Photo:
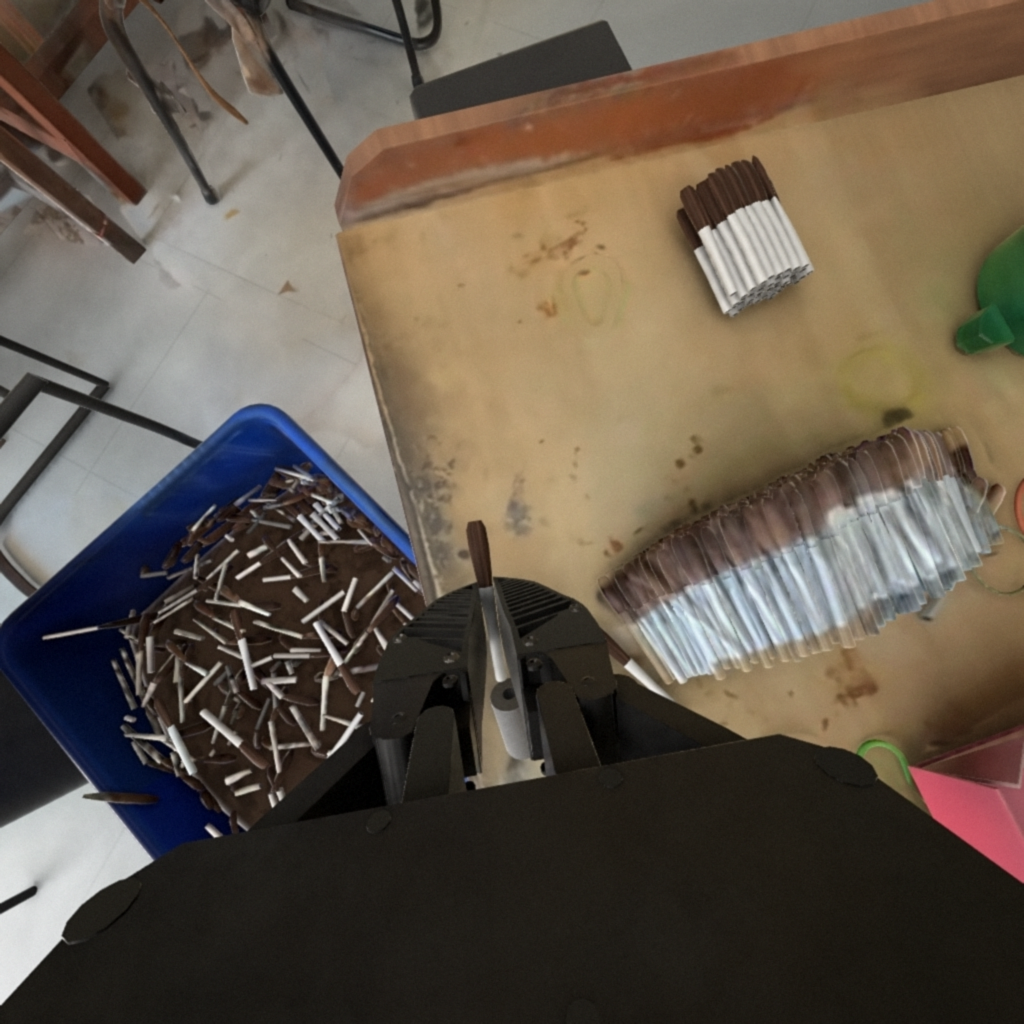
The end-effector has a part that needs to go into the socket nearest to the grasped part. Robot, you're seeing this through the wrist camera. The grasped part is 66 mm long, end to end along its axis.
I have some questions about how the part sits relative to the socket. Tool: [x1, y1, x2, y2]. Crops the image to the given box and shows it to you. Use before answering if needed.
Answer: [420, 610, 550, 740]
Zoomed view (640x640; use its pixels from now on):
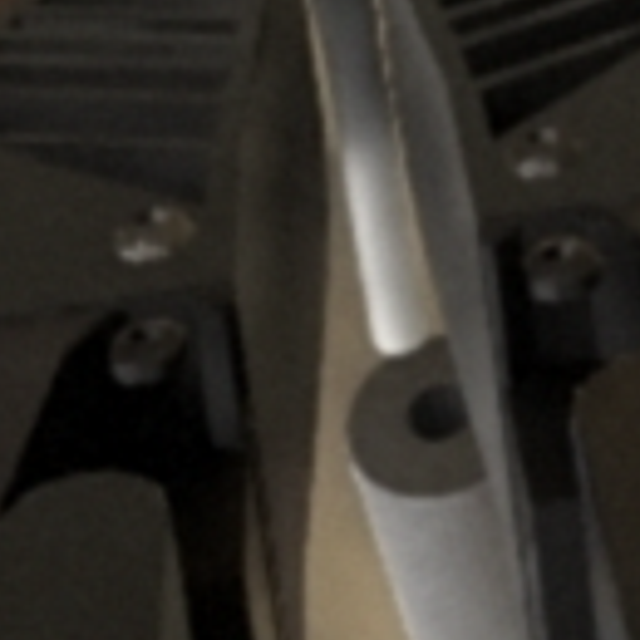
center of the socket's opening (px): (439, 412)
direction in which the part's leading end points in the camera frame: [0.15, 0.97, 0.20]
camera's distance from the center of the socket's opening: 18.2 cm
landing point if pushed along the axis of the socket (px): (428, 426)

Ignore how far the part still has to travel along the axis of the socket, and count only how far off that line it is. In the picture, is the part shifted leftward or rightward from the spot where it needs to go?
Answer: It's shifted leftward.

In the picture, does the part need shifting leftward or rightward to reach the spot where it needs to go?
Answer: It needs shifting rightward.

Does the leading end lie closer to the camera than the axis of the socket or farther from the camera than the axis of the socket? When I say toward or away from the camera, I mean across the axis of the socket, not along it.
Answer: closer

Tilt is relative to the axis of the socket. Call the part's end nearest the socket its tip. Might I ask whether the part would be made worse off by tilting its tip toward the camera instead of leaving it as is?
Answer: Yes

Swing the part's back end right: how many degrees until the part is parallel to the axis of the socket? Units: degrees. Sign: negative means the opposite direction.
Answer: -6
